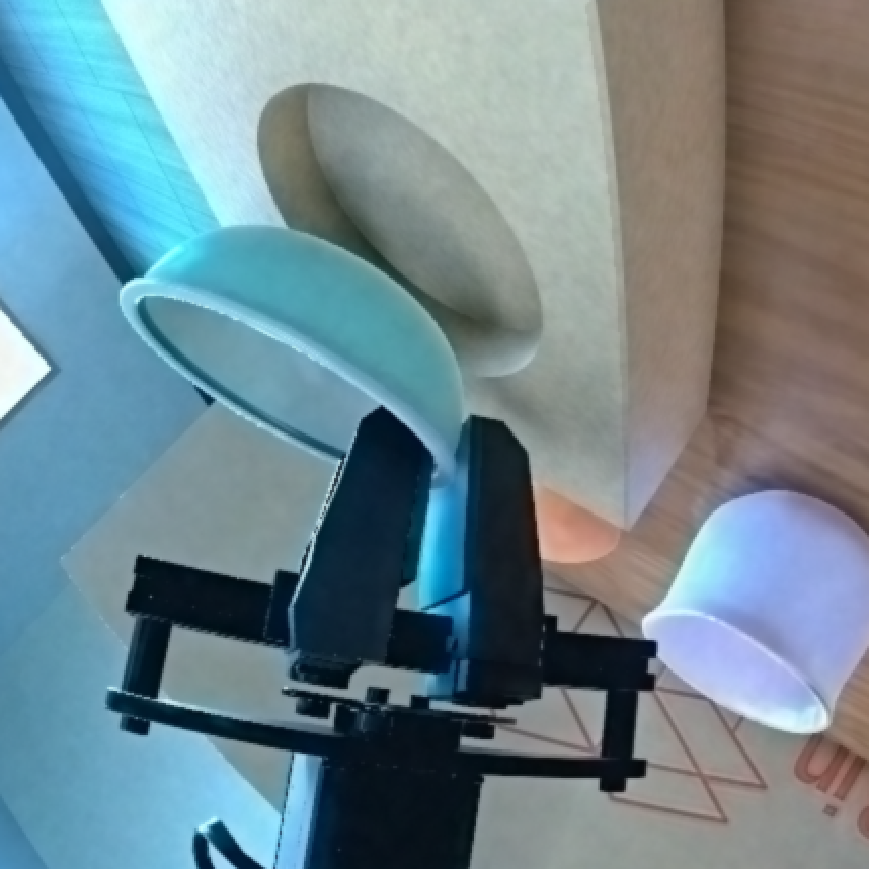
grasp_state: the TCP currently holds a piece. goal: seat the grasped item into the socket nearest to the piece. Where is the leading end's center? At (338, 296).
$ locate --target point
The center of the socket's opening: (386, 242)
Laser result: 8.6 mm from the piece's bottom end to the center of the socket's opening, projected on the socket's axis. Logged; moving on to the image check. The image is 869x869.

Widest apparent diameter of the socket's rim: 369 px
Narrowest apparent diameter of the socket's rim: 177 px
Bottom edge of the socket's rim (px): (509, 373)
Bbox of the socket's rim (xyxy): [257, 84, 541, 376]
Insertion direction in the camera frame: [0.64, -0.68, 0.34]
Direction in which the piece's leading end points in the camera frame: [0.44, -0.84, 0.33]
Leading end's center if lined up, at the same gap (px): (355, 272)
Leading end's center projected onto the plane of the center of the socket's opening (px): (367, 269)
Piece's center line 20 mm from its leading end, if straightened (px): (268, 365)
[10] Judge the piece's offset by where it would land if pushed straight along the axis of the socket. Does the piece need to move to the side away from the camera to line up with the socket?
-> No
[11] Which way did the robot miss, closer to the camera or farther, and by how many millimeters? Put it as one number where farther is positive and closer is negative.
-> +14.4 mm
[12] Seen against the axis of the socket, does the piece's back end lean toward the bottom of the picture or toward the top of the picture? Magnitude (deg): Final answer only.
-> Down, 15°
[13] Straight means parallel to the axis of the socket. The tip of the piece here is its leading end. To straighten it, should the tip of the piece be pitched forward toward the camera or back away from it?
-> The tip should be pitched forward toward the camera.
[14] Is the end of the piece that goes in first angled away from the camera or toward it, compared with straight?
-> away
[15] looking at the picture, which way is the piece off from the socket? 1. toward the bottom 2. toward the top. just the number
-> 1
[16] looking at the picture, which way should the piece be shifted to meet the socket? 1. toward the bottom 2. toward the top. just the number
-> 2
